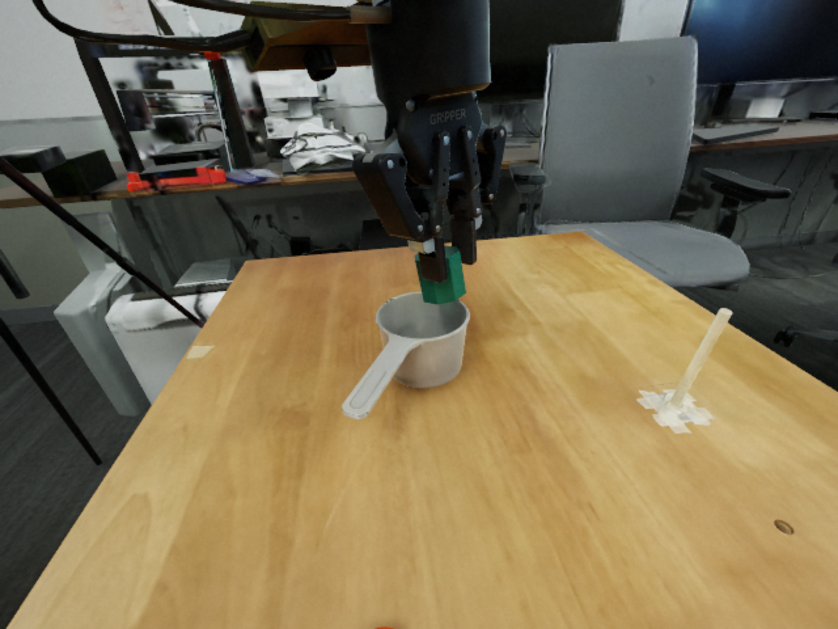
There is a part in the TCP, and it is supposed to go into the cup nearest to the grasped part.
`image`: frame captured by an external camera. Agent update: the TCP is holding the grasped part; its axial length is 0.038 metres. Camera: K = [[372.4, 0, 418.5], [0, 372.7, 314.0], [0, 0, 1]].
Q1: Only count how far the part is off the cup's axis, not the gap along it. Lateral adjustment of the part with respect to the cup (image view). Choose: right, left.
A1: Left

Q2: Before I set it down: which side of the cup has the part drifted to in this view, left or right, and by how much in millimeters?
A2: Right, 19.7 millimeters

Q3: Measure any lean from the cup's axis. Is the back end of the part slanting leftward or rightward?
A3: It slants leftward.

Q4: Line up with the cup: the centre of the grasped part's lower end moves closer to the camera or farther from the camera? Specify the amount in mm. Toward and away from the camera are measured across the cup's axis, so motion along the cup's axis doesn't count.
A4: Can't tell exactly from this view: probably between 2.0 mm closer and 9.0 mm farther. I'd look again from closer, or from another side.

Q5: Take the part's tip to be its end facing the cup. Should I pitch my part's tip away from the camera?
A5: Yes.

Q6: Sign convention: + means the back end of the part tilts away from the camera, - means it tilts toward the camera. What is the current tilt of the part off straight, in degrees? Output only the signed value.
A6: +5
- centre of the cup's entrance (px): (422, 313)
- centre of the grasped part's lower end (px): (444, 294)
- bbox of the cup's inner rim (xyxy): [378, 292, 466, 338]
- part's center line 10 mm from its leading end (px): (442, 284)
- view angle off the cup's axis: 59 degrees
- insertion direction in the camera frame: [0.04, 0.85, 0.52]
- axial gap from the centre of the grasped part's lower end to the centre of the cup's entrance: 22.2 mm
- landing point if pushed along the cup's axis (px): (444, 315)
